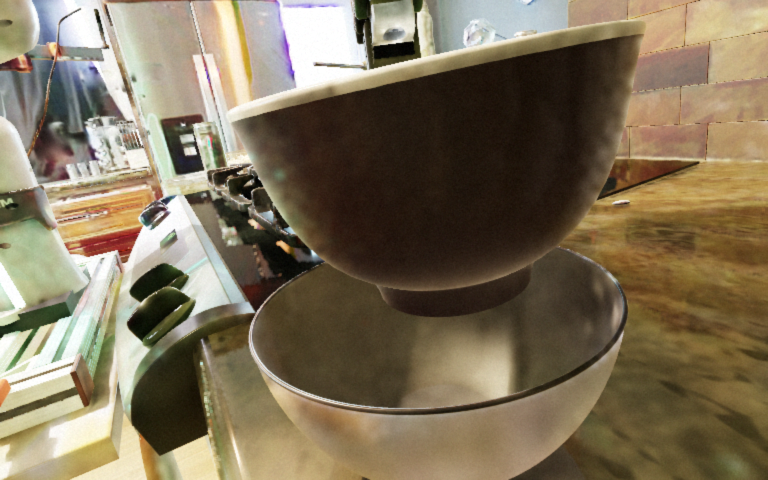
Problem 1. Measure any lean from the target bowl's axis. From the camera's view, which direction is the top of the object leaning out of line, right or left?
Left
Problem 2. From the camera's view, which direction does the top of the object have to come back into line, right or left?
Right
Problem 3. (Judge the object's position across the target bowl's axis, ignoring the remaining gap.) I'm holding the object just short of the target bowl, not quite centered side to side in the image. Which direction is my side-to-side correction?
Leftward.
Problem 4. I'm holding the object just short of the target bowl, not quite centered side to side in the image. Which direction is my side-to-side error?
Rightward.
